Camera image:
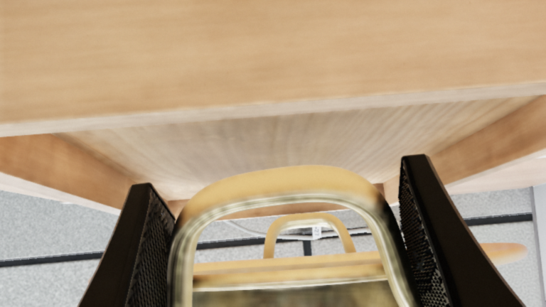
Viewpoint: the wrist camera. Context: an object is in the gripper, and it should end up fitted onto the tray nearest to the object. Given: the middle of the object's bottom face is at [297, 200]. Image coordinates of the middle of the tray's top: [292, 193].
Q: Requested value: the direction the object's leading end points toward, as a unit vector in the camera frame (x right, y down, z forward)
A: [-0.08, -0.98, 0.18]
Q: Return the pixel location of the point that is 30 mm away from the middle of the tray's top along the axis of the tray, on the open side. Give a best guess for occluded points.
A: [299, 268]
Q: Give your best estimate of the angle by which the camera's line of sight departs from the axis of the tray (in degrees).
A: 84°
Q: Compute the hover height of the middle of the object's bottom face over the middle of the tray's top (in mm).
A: 2.2 mm
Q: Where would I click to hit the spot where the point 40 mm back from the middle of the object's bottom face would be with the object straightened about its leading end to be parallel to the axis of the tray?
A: [306, 297]
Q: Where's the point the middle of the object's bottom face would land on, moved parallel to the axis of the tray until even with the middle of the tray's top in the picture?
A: [296, 195]
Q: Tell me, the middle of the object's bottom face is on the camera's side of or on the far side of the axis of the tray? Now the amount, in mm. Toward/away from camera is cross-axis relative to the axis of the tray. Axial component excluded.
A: Can't tell exactly from this view: probably between 3.0 mm to the far side and 19.0 mm to the far side. A closer look or another angle would help.
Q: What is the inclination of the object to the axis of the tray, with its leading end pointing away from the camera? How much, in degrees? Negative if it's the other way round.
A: -1
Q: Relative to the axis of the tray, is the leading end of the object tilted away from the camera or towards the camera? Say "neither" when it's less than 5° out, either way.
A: neither
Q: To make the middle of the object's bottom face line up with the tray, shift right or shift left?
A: Left
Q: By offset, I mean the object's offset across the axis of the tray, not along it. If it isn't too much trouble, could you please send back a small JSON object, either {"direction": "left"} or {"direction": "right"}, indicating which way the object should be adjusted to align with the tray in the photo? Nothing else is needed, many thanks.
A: {"direction": "left"}
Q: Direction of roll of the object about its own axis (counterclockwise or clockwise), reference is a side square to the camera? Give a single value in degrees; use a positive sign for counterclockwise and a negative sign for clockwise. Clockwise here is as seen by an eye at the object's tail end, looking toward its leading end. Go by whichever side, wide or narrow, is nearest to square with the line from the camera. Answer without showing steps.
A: 2
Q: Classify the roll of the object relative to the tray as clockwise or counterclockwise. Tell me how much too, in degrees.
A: Counterclockwise, 7°
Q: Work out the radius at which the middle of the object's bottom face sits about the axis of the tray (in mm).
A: 8.7 mm
